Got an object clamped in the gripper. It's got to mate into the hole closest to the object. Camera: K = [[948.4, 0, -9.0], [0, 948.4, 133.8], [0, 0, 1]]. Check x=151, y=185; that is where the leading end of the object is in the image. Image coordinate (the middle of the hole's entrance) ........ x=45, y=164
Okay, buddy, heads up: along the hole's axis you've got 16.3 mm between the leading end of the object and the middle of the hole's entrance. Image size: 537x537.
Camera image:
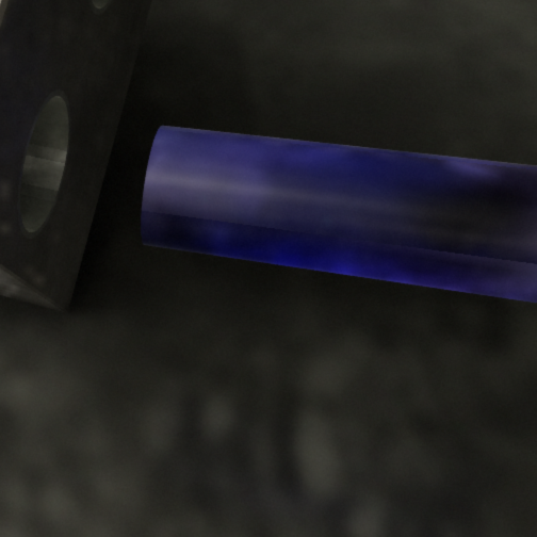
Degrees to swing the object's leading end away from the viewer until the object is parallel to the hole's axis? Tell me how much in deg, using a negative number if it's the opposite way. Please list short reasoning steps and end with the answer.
If it were straight, the object would be seen about 80° from end-on
It's seen about 82° from end-on
Its tail end leans 82 - 80 = 2° away from the viewer, so its leading end points toward the viewer
Answer: 2
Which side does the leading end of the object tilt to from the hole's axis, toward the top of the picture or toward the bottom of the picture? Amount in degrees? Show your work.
Leading end at x=151, y=185
50 mm back along its center line: x=535, y=226
If it were straight, that would be at x=532, y=267
The difference has a component of 40.9 px toward the top of the picture
At about 7.76 px/mm, that's 40.9 / 7.76 = 5.3 mm
Its tail end leans asin(5.3 / 50) = 6° that way, so its leading end points toward the bottom of the picture
Answer: 6° down
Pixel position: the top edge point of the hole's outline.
x=60, y=96
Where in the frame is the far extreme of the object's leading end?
x=159, y=187
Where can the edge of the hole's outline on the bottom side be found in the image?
x=31, y=232
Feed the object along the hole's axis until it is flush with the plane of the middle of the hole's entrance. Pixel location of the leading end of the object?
x=46, y=162
